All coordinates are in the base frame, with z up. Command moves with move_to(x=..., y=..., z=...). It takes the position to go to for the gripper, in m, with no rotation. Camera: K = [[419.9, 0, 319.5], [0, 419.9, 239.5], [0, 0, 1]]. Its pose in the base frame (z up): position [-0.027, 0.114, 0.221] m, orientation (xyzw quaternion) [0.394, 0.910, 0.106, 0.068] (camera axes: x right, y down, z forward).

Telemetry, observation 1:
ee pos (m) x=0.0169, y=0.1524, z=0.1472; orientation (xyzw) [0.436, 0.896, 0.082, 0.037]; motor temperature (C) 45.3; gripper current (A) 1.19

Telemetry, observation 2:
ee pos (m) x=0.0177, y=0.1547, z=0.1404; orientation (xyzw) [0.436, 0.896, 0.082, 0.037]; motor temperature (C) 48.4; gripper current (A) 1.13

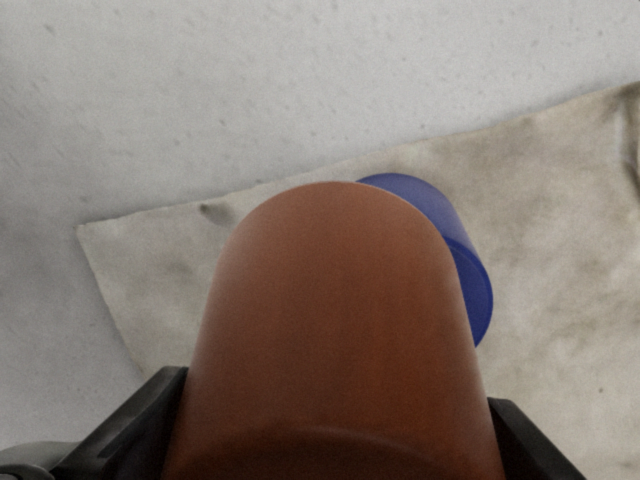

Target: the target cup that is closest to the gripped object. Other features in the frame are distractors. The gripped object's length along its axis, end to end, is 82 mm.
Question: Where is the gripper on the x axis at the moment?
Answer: 0.0177 m
